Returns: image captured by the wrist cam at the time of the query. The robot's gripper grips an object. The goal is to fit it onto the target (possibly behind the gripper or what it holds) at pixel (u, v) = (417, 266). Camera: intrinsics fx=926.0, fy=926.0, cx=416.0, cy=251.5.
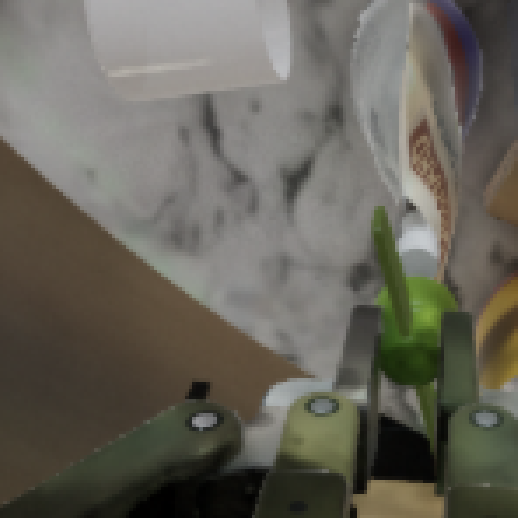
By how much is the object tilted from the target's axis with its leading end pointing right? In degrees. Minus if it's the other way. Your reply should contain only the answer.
0
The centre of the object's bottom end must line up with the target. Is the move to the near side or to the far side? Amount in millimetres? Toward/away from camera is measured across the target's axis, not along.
4.5 mm to the near side
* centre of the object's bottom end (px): (416, 302)
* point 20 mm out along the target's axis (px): (413, 321)
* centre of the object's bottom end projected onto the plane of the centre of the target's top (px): (418, 283)
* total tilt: 2°
